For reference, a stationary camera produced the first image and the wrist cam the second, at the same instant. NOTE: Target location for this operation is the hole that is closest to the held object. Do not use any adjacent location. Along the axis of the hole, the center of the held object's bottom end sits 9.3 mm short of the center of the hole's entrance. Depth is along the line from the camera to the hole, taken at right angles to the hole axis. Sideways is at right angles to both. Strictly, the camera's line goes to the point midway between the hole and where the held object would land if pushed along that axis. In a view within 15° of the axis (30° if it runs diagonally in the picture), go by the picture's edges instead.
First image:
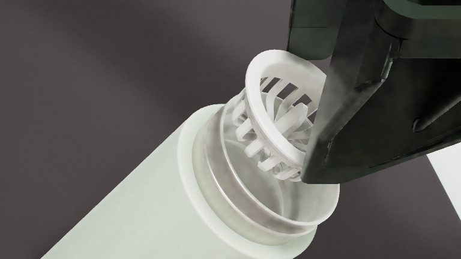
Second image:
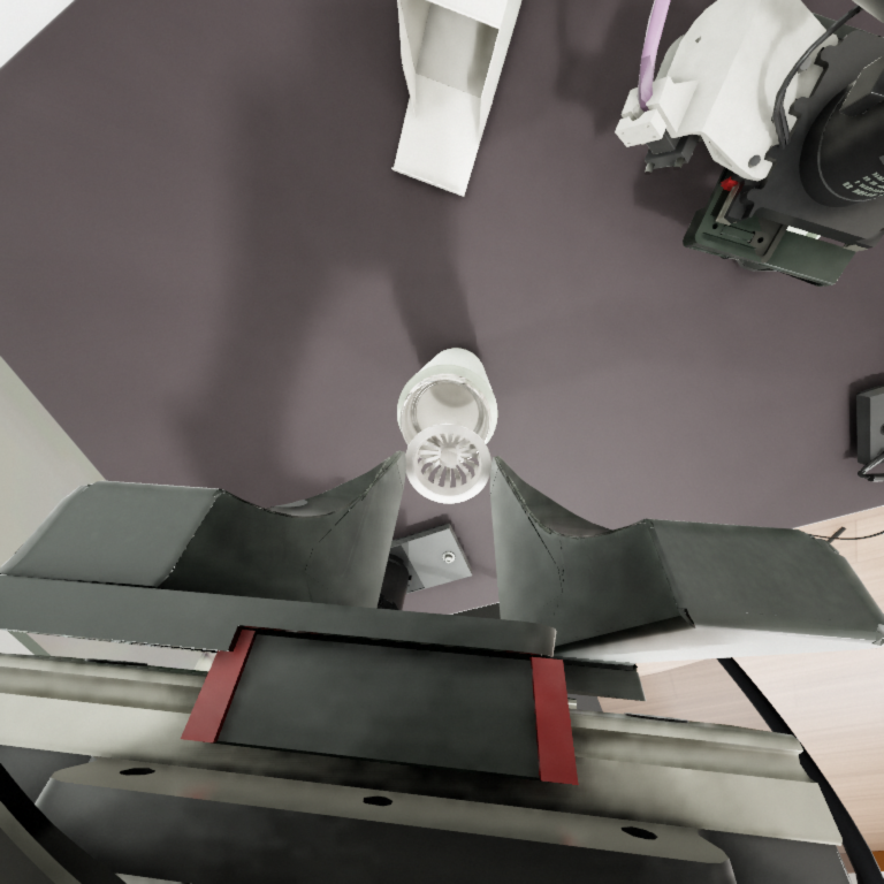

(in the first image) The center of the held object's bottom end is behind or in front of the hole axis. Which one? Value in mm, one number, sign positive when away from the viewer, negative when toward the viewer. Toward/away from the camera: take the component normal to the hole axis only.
-12
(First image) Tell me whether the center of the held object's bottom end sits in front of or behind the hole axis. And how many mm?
In front, 12 mm
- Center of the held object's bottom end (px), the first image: (270, 138)
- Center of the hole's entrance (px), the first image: (283, 155)
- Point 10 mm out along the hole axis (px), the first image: (302, 140)
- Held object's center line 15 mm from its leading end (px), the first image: (301, 112)
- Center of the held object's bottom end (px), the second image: (449, 452)
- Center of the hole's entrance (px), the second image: (444, 423)
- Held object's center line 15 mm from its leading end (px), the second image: (447, 464)
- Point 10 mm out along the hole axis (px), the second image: (443, 429)
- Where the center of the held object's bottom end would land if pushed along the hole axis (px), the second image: (450, 446)
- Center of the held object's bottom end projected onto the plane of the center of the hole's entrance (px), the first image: (252, 152)
